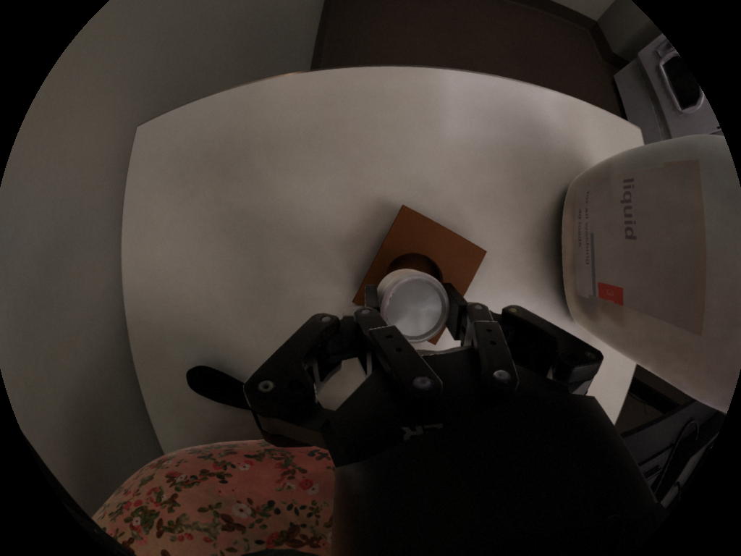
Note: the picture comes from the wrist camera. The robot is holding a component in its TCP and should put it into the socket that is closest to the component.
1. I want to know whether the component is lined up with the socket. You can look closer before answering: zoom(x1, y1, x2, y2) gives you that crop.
zoom(340, 220, 480, 360)
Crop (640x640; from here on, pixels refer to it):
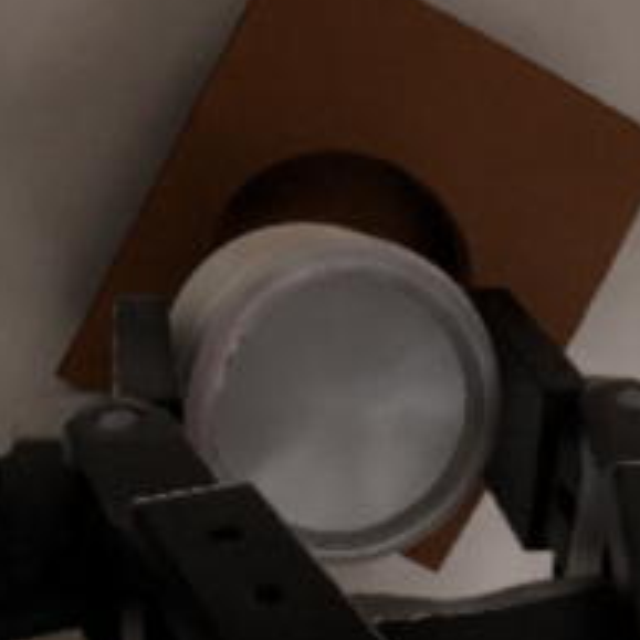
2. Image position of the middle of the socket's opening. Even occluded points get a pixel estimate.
[335, 290]
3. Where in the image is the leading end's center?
[304, 374]
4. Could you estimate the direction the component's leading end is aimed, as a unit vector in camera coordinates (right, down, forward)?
[-0.02, -0.11, 0.99]
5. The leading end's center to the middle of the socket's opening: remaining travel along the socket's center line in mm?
Unclear when looking along the axis: probably 20 to 41 mm. A look from the side would settle it.
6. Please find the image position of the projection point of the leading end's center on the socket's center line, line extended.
[347, 309]
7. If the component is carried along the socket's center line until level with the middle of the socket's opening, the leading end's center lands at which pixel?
[297, 347]
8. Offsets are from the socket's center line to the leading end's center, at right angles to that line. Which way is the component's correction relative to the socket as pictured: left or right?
Right
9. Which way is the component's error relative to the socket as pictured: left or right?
Left
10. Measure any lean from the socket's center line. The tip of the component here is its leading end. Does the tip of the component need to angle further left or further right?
Further right
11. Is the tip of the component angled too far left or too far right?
Too far left
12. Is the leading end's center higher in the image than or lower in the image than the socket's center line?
lower
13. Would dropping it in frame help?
No
